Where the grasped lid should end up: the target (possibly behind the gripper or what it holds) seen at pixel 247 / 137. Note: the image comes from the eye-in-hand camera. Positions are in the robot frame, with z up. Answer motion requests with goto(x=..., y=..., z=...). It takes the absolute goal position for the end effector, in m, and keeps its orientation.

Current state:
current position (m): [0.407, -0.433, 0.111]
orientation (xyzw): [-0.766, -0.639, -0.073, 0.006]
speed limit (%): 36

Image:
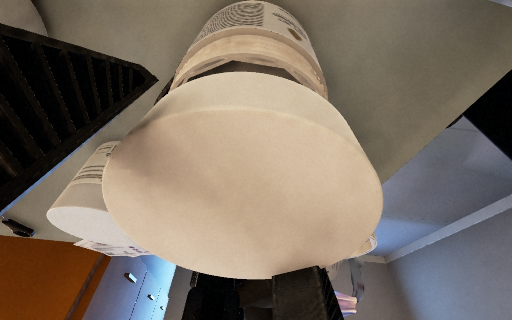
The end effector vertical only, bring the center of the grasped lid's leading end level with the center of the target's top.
goto(x=0.407, y=-0.433, z=0.079)

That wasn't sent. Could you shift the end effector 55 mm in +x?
goto(x=0.462, y=-0.433, z=0.111)
